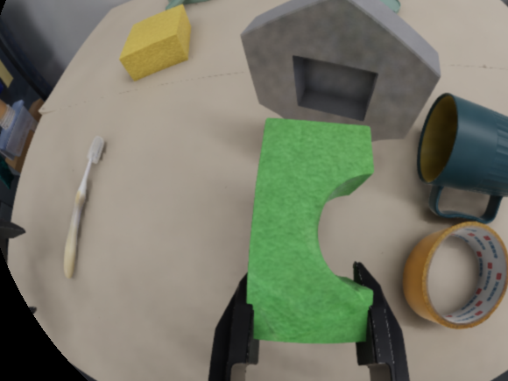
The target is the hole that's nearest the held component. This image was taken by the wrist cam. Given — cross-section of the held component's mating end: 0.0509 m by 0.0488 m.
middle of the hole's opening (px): (332, 91)
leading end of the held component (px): (314, 142)
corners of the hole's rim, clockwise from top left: (292, 55), (378, 73), (364, 121), (297, 105)
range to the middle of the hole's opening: 15.5 cm
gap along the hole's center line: 39.4 mm
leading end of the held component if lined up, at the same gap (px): (315, 142)
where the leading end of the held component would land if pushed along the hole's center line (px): (331, 91)

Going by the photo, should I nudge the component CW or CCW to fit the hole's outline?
Nudge it 5° CCW.

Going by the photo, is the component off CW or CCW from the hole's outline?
It's off 5° CW.

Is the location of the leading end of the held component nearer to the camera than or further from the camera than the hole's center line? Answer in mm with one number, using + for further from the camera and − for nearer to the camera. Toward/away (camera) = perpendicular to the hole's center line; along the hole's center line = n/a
+0.3

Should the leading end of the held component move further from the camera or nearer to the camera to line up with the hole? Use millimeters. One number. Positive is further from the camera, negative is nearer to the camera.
-0.3

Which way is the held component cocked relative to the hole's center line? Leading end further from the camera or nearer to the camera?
nearer

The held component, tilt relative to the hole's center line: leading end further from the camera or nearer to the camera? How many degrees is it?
2 degrees nearer

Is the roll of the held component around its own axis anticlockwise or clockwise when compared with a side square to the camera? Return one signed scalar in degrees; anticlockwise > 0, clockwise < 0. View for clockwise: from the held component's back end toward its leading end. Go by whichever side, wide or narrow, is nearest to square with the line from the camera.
-3
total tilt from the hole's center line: 14 degrees
